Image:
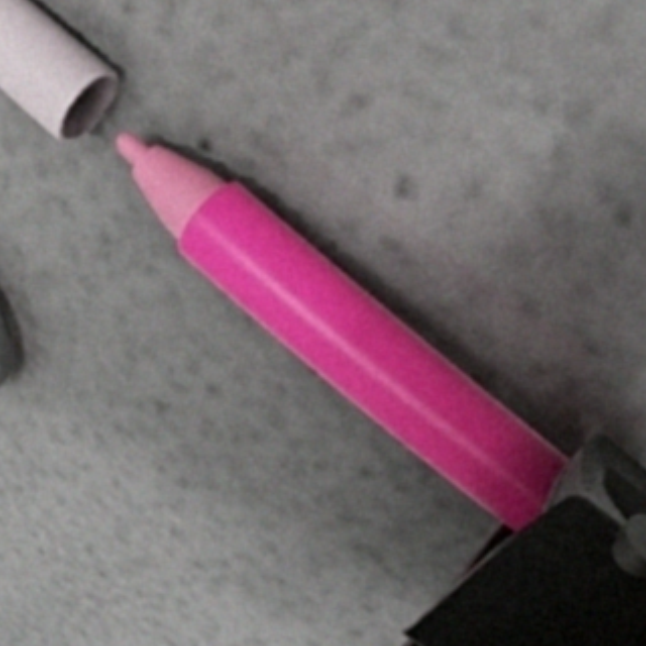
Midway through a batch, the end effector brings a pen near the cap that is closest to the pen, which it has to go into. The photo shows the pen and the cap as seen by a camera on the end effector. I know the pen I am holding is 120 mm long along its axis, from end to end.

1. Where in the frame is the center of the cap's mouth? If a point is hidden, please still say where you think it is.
(88, 107)
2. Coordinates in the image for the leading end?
(121, 138)
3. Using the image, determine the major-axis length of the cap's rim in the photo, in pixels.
78
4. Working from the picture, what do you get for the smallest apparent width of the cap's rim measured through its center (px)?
30
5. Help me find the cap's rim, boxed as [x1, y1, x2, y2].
[61, 75, 115, 139]
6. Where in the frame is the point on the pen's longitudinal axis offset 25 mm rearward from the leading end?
(218, 225)
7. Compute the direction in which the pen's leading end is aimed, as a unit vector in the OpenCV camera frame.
[-0.77, -0.64, -0.05]
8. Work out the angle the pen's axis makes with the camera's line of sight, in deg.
65
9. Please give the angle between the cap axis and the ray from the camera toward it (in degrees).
66
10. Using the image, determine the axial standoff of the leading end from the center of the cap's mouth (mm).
9.9
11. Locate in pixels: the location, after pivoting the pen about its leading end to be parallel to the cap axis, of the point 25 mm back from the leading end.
(222, 223)
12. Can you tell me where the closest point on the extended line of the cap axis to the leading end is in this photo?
(125, 138)
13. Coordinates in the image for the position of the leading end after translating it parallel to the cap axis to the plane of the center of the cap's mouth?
(84, 107)
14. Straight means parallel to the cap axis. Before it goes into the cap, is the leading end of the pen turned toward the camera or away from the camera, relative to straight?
away
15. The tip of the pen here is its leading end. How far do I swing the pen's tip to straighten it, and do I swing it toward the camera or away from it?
4°, toward the camera
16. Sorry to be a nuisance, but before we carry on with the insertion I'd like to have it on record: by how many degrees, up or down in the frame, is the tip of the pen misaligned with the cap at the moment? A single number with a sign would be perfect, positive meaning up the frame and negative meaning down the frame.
+2°
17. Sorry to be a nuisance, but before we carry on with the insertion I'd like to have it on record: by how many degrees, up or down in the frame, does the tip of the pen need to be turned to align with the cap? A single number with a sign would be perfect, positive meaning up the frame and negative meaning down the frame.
-2°
